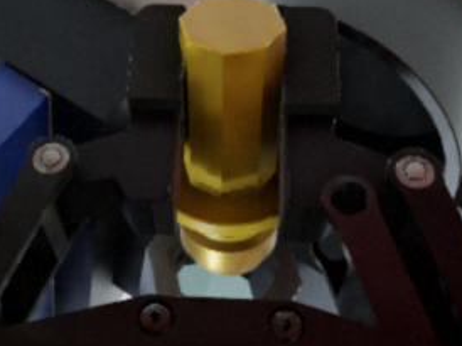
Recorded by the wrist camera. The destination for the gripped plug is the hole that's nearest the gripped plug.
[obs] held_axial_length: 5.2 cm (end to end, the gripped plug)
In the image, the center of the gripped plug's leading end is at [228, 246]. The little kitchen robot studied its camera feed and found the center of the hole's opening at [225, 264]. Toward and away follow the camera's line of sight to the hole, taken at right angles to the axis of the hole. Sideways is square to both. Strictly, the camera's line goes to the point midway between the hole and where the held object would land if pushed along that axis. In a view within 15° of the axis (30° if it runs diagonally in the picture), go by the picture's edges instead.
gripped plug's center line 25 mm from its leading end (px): [229, 152]
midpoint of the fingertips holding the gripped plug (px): [234, 52]
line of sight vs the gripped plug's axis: 40.0°
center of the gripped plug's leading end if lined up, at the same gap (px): [228, 256]
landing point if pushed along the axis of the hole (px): [224, 254]
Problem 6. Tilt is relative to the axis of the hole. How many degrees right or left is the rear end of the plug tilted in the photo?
12.4° left.
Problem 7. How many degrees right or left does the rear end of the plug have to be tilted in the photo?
12.4° right.
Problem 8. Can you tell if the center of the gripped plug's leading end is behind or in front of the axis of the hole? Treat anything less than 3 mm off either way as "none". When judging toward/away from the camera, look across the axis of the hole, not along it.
none
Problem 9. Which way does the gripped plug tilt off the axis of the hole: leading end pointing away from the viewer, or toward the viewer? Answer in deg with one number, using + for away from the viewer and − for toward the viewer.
-9.2
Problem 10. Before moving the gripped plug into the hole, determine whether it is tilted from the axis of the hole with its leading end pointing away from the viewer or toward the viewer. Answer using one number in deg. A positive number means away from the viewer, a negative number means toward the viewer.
-9.2
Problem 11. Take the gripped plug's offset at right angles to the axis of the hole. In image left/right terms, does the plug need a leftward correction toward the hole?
No
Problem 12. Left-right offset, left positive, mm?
0.7 mm
